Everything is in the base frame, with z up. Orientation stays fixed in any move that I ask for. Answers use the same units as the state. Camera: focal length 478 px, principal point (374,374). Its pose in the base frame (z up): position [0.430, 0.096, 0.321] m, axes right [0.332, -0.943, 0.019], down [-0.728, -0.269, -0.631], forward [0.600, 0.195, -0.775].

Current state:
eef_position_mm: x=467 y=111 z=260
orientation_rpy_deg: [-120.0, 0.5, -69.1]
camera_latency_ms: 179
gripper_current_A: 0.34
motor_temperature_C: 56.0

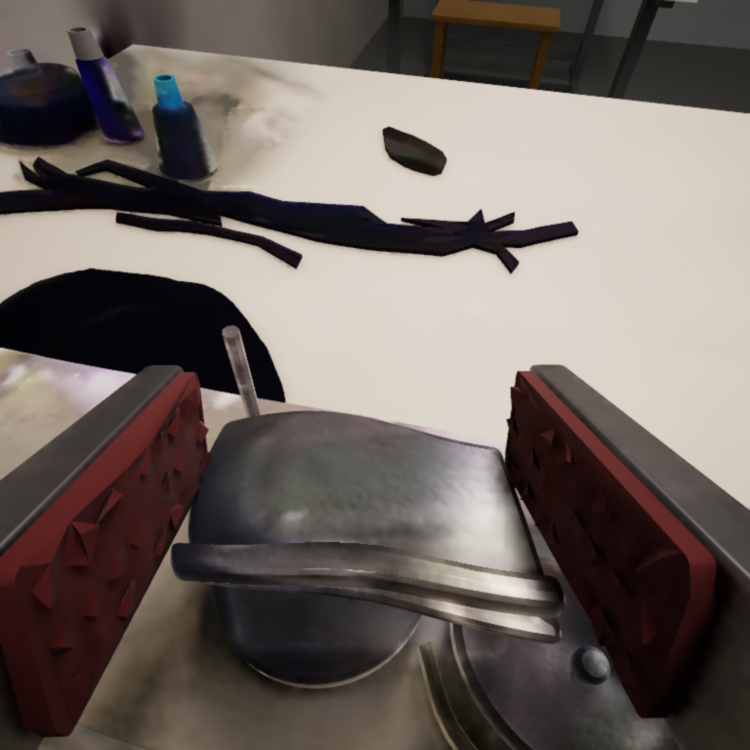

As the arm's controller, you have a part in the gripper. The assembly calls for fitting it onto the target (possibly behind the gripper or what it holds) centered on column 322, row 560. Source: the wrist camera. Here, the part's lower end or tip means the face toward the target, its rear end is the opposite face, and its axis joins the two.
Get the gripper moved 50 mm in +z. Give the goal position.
x=467 y=111 z=310

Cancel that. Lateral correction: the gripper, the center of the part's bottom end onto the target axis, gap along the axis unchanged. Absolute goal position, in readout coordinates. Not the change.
x=464 y=118 z=260
